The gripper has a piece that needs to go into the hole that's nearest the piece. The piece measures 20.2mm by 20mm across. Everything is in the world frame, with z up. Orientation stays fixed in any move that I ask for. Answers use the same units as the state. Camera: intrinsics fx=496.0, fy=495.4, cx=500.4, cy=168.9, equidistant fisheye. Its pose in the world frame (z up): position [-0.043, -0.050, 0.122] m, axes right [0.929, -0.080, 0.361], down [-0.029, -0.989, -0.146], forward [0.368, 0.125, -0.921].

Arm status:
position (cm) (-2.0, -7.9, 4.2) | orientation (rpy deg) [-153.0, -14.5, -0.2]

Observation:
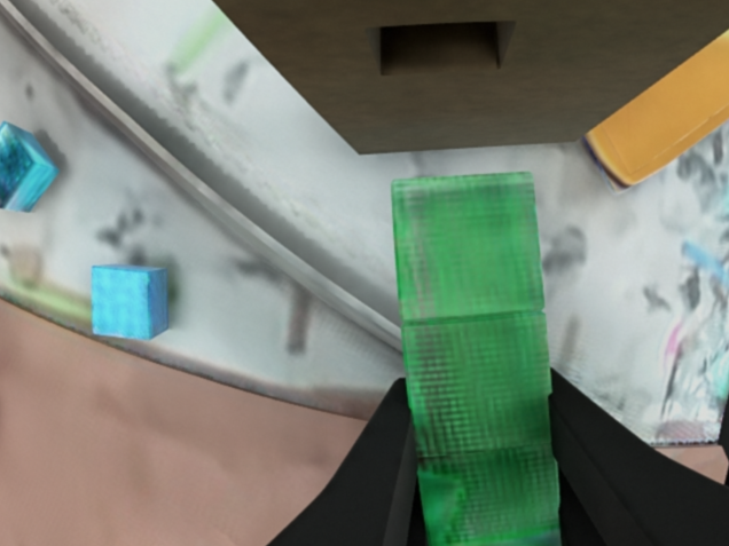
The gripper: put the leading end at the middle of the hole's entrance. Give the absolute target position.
(-2.3, -5.8, 4.7)
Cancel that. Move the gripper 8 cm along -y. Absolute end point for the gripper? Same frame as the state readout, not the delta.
(-2.0, -15.9, 4.2)
